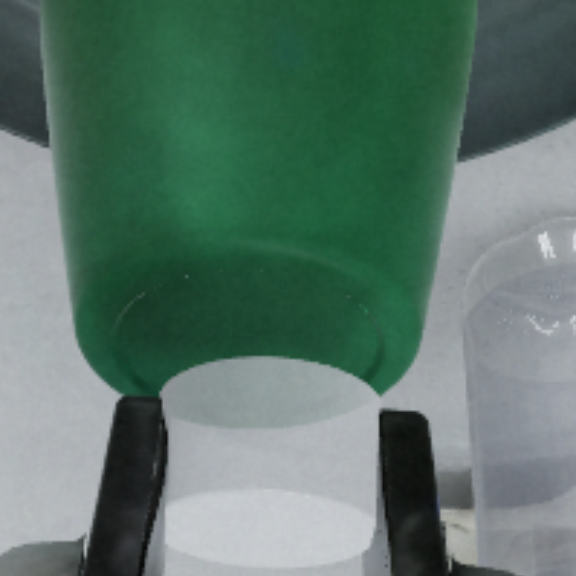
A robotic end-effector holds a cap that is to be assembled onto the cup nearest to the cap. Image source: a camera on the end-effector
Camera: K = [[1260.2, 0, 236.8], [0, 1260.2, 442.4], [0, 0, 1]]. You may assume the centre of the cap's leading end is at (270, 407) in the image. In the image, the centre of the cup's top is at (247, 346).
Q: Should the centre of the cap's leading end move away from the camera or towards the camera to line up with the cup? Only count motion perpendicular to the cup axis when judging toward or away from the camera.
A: away

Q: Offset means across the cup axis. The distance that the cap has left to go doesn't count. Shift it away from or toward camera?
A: Away

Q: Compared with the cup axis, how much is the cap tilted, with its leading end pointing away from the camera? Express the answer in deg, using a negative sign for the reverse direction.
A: -5

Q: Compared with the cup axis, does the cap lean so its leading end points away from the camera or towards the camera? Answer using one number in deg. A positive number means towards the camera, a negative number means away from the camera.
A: 5

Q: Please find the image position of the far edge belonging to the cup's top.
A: (246, 430)

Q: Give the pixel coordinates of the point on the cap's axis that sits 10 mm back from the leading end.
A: (266, 477)

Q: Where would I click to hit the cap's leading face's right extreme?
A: (381, 412)

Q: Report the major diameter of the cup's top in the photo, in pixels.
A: 350

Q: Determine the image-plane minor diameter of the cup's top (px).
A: 190

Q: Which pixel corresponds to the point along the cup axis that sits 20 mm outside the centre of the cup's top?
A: (243, 466)

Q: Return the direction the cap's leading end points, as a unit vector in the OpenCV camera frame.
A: [0.05, -0.92, 0.39]

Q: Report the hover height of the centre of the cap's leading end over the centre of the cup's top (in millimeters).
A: 17.5

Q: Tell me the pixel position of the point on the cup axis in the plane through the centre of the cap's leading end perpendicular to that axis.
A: (244, 450)

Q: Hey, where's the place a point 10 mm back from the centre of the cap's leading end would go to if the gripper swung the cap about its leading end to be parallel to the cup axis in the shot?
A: (268, 474)

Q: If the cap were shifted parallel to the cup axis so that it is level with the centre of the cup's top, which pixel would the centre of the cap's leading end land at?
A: (272, 298)
